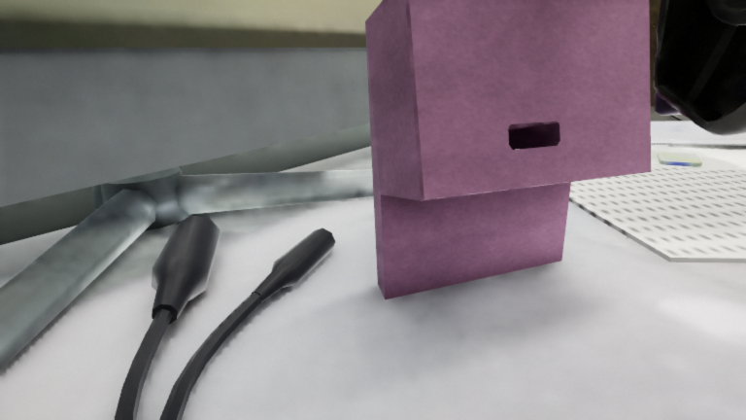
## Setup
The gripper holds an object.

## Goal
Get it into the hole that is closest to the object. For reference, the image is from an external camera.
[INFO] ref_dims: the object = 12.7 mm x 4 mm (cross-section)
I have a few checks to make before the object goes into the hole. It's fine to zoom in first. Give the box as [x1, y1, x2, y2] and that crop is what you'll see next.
[416, 0, 746, 330]
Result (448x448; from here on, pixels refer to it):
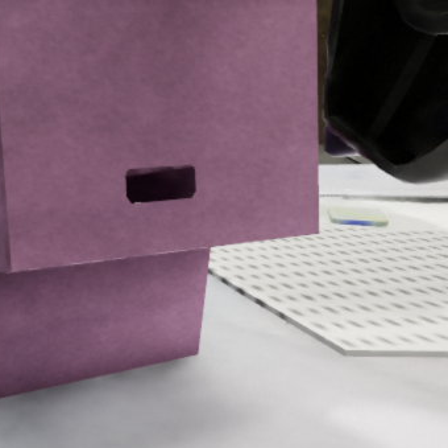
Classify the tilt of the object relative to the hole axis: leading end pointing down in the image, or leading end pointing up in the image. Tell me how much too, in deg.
down, 1 degree
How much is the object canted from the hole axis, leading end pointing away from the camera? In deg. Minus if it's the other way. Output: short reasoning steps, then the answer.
If it were straight, the object would be seen about 54° from end-on
It's seen about 45° from end-on
Its back end leans 54 - 45 = 9° closer to the camera, so its leading end points farther from the camera
Answer: +9
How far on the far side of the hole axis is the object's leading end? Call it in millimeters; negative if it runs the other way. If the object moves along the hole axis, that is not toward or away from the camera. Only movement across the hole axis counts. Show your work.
Leading end at (364, 138), hole at (161, 183)
Gap along the axis ≈ 34.1 mm
Pushed straight in, it lands at (164, 170)
Its miss has a component of 4.1 px farther from the camera
Scale that way ≈ 4.81 px/mm
Offset = 4.1 / 4.81 = 0.9 mm
Answer: +0.9
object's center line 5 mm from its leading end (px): (405, 130)
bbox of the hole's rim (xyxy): [125, 164, 196, 203]
